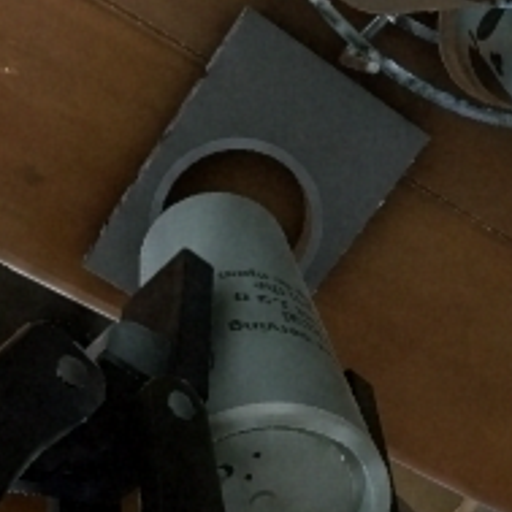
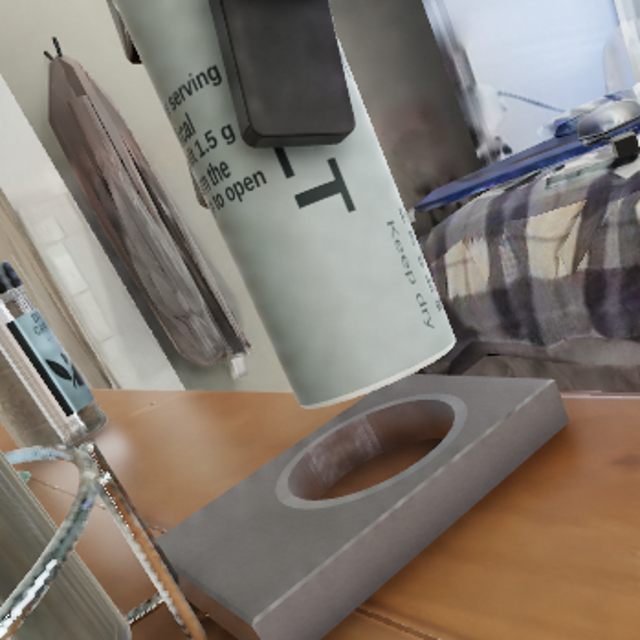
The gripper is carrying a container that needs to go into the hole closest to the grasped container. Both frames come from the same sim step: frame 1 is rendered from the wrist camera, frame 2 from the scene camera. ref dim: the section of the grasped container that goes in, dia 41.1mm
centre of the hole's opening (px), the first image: [236, 224]
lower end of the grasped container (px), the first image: [214, 259]
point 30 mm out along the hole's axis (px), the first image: [246, 254]
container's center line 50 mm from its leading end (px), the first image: [236, 360]
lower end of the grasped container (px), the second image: [378, 375]
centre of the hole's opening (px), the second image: [370, 445]
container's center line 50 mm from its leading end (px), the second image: [292, 173]
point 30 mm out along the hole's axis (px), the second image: [317, 338]
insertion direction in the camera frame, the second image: [0.37, 0.85, 0.38]
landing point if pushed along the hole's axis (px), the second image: [403, 427]
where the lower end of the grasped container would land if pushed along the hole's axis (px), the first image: [211, 244]
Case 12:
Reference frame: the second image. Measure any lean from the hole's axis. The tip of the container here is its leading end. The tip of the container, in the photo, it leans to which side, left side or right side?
left
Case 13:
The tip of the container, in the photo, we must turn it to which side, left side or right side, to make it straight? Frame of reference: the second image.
right
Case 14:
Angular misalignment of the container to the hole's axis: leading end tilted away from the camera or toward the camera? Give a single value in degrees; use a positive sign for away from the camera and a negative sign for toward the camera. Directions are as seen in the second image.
-9
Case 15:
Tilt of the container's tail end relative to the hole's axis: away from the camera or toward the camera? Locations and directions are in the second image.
away
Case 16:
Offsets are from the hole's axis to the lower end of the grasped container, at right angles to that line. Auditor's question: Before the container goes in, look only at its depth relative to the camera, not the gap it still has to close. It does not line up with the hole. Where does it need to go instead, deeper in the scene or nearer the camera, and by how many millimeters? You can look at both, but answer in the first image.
Nearer the camera, 4.0 mm
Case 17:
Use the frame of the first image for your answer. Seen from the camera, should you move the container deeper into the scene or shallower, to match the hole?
Shallower
